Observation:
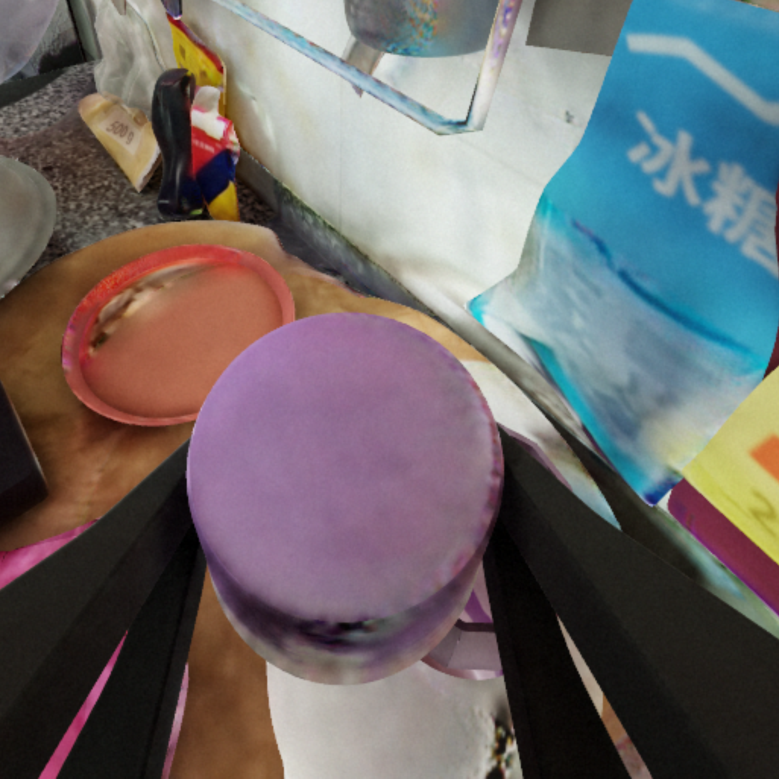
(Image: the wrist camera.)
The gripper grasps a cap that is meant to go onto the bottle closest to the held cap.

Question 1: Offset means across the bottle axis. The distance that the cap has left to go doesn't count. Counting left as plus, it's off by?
24.6 mm
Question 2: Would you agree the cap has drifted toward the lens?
Yes
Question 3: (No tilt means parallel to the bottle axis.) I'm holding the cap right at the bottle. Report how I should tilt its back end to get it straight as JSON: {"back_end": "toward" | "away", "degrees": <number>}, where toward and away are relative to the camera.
{"back_end": "away", "degrees": 3}
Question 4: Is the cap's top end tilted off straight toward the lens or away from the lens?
Toward the lens, 3 degrees.
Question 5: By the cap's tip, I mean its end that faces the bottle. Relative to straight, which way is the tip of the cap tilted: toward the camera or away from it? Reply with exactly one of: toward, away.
away
